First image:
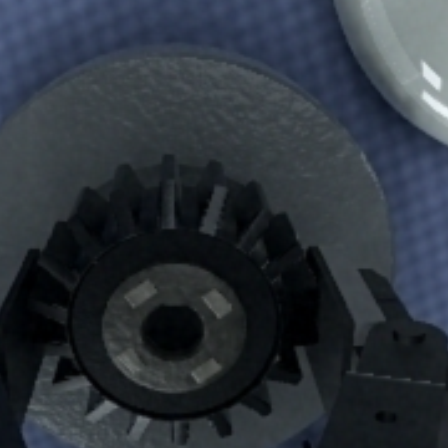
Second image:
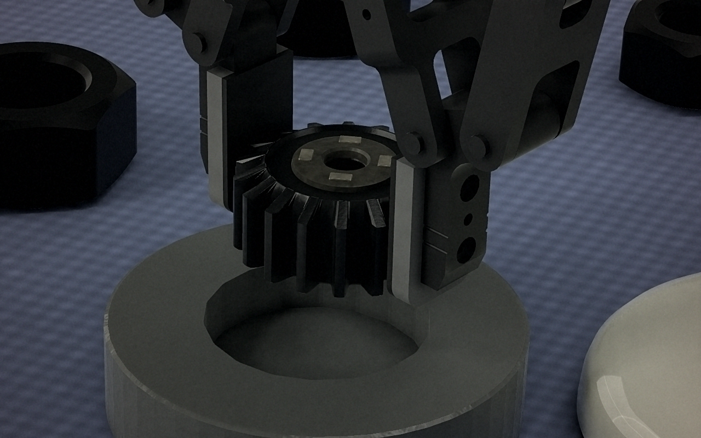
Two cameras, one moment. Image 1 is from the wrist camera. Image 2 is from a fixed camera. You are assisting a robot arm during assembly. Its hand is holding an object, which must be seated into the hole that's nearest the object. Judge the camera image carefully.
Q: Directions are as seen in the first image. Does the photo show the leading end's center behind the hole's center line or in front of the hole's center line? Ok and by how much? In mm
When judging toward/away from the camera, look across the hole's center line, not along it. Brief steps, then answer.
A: The first image: leading end at (174, 282), hole at (172, 282)
The second image: leading end at (342, 242), hole at (317, 317)
Let g be the gap along the axis, d the offset away from the first image's camera, and s the offset to the right in the first image
s ≈ 0.5 mm
In the first image it looks -0.1 mm out along the axis: 0.37 g + 0.93 d = -0.1
In the second image it looks 17.9 mm out along the axis: 0.85 g - 0.37 d - 0.37 s = 17.9
Solving: g = 18.1 mm, d = -7.3 mm
=> In front, 7.3 mm

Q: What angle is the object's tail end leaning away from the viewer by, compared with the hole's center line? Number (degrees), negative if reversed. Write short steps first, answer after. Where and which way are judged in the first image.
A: Leading end at (174, 282)
20 mm back along its center line: (174, 325)
If it were straight, that would be at (173, 324)
The difference has a component of 1.0 px away from the viewer
At about 5.17 px/mm, that's 1.0 / 5.17 = 0.2 mm
Its tail end leans asin(0.2 / 20) = 1° that way, so its leading end points toward the viewer
=> +1
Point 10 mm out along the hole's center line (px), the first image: (171, 300)
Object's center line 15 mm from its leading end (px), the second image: (344, 187)
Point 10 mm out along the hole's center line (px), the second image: (318, 281)
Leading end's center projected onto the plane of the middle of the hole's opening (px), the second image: (340, 307)
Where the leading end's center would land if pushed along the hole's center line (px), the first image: (174, 251)

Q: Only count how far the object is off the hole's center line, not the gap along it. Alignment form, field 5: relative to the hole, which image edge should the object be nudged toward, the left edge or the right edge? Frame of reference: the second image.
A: Left edge

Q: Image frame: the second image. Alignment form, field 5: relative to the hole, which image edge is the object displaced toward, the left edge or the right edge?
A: Right edge
